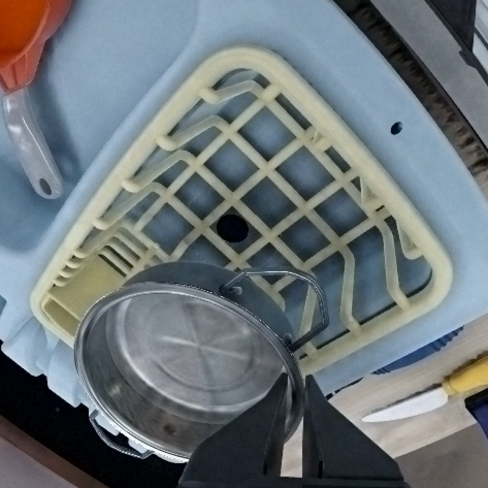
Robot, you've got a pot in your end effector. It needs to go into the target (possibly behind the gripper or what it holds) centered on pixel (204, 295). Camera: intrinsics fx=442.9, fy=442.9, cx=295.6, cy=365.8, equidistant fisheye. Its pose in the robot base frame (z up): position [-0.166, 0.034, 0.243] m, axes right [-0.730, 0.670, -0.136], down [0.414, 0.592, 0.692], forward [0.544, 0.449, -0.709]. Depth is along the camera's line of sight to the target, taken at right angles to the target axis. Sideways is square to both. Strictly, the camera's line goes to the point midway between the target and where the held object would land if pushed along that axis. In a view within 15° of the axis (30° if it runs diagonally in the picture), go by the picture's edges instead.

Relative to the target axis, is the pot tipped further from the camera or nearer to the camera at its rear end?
nearer
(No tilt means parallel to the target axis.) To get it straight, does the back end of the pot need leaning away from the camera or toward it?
Away from the camera
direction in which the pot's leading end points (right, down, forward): [0.10, -0.64, 0.76]
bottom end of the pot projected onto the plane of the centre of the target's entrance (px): (207, 332)
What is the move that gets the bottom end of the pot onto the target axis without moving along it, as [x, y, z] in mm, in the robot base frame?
[-15.6, -14.9, 0.0]
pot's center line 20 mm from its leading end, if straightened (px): (188, 376)
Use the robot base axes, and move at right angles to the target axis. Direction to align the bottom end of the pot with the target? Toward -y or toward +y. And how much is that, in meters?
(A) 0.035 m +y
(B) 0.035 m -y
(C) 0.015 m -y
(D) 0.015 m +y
C
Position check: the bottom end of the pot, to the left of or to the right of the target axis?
right
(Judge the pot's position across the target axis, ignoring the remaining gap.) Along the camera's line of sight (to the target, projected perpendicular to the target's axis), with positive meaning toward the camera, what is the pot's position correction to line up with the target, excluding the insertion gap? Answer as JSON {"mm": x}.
{"mm": 20}
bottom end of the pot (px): (201, 345)
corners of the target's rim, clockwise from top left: (242, 49), (449, 288), (192, 431), (33, 309)
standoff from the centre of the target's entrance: 0.009 m
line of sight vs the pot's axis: 41.4°
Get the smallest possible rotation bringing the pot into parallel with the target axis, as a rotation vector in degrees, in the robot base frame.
[-2, 4, 0]
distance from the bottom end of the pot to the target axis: 0.022 m
